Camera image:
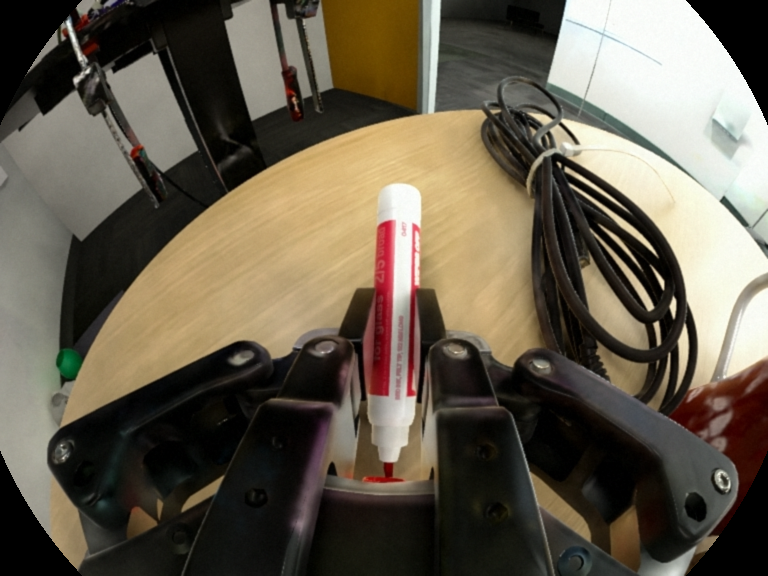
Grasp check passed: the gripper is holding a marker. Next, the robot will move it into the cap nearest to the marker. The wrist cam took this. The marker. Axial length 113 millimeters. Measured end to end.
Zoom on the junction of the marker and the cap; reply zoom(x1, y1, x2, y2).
zoom(330, 410, 440, 520)
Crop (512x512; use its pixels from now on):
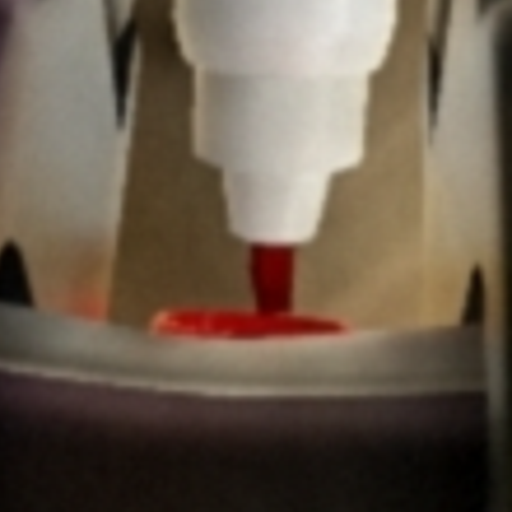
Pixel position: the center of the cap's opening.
[254, 325]
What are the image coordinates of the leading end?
[271, 309]
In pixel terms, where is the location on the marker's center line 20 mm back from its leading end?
[283, 70]
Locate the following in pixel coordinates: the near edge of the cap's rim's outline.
[253, 335]
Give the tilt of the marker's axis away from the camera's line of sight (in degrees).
69°
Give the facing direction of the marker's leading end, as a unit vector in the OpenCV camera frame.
[-0.05, 0.96, -0.29]
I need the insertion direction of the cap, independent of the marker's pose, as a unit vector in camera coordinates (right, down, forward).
[-0.04, 0.85, -0.52]
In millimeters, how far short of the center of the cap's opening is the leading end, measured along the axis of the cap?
1.4 mm
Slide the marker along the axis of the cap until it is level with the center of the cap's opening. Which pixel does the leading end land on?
[270, 325]
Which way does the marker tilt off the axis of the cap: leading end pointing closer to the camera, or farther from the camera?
Farther
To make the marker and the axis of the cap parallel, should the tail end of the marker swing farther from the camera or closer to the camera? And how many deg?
Farther, 15°
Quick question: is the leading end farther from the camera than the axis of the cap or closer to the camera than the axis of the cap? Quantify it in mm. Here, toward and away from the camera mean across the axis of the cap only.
Can't tell exactly from this view: probably between 8.0 mm closer and 6.0 mm farther. I'd look again from closer, or from another side.
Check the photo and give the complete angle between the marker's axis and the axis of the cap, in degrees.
15°
